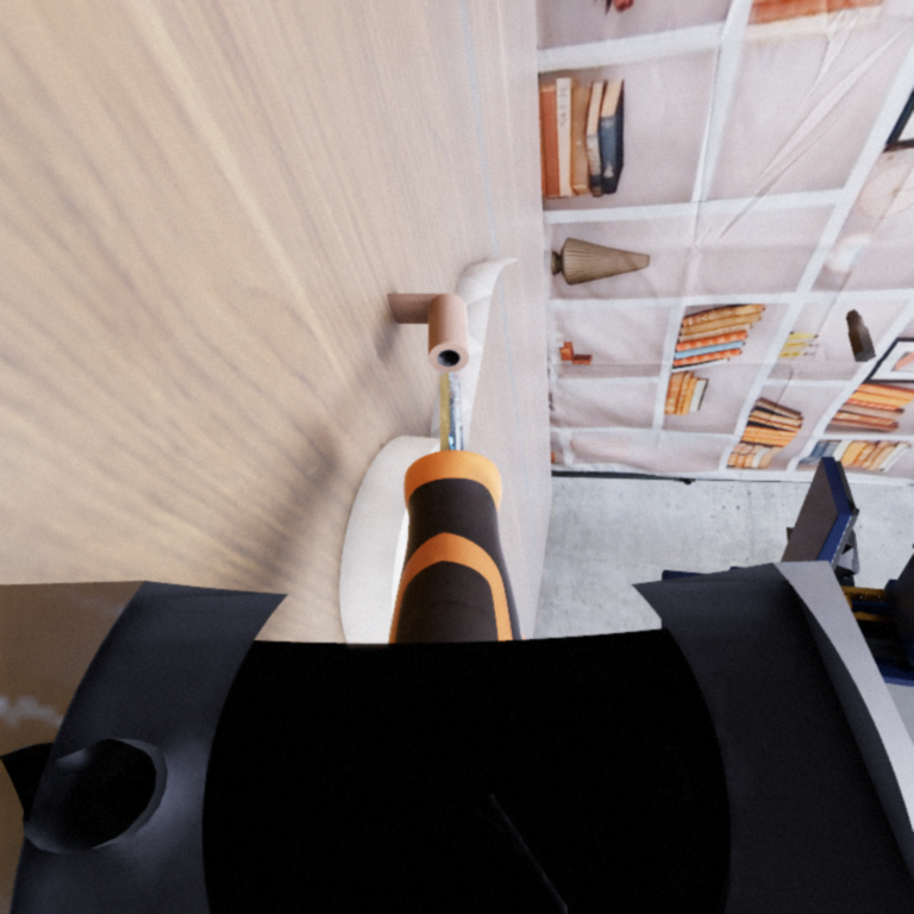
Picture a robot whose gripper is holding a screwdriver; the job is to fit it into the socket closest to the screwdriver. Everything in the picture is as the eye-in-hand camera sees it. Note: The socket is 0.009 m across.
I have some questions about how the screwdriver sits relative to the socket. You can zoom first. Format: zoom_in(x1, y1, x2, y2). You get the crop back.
zoom_in(400, 320, 520, 440)
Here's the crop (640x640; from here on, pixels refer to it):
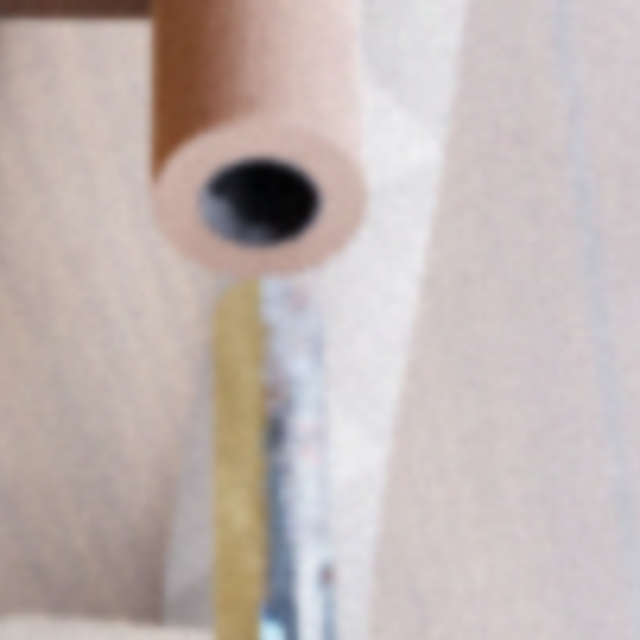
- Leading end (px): (267, 317)
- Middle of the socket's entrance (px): (260, 203)
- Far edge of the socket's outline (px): (261, 244)
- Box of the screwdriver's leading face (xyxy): [212, 275, 322, 358]
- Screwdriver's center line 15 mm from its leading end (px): (270, 457)
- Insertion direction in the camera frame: [-0.03, -0.83, 0.55]
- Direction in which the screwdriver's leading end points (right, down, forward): [-0.03, -0.78, 0.63]
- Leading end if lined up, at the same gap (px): (262, 312)
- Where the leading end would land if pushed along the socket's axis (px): (264, 208)

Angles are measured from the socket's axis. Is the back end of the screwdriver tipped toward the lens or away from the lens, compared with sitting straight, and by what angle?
Toward the lens, 5°

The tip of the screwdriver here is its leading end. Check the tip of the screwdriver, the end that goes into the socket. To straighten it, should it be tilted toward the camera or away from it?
Toward the camera
